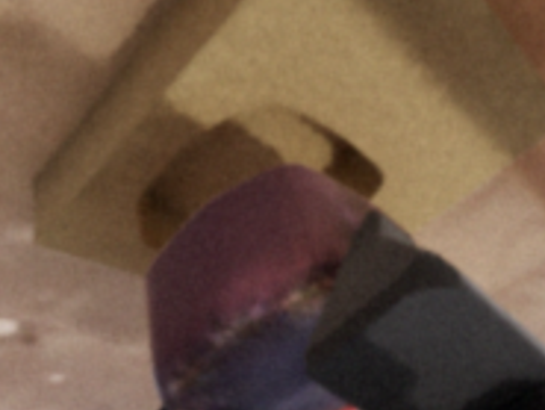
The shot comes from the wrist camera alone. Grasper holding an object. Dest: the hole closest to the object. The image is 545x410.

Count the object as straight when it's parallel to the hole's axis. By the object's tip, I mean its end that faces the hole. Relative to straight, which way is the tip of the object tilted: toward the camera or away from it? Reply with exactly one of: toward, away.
away
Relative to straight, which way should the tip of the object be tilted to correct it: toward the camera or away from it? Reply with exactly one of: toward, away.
toward
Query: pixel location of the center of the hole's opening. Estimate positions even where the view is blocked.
[264, 204]
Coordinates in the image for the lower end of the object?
[282, 264]
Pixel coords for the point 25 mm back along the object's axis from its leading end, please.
[305, 336]
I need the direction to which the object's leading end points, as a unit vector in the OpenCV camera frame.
[-0.26, -0.73, 0.63]
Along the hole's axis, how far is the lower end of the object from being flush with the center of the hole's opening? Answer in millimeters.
22.6 mm
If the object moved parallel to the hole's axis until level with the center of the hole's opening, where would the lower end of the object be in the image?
[263, 203]
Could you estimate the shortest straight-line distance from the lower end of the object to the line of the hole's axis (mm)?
0.6 mm
